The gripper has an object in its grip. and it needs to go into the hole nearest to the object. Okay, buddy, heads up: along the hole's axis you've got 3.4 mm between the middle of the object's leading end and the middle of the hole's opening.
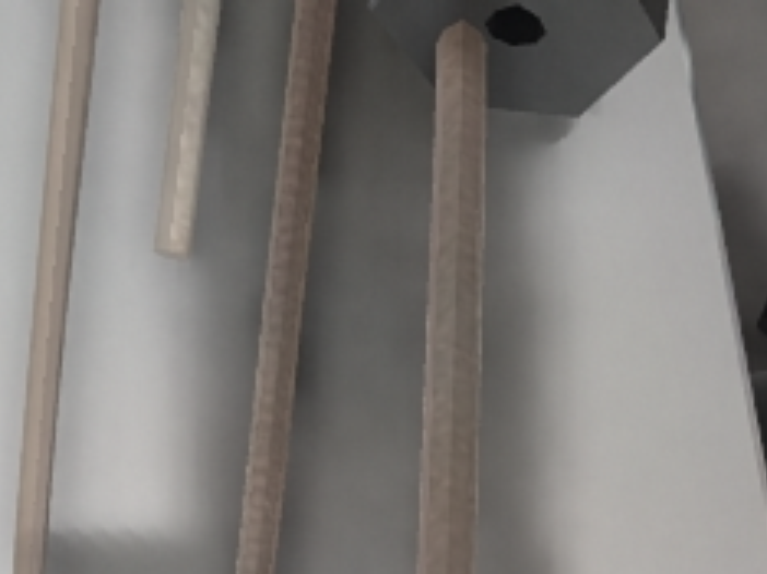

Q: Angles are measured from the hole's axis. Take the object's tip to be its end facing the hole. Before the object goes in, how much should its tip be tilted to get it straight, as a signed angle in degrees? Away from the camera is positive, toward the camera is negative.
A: -13°
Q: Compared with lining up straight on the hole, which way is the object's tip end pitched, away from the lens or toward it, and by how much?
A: Away from the lens, 13°
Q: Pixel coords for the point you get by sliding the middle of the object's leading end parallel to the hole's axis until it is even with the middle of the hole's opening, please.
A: (464, 21)
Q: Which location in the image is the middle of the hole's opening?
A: (516, 27)
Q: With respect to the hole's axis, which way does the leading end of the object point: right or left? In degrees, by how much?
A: 4° left
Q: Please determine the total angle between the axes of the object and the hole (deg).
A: 14
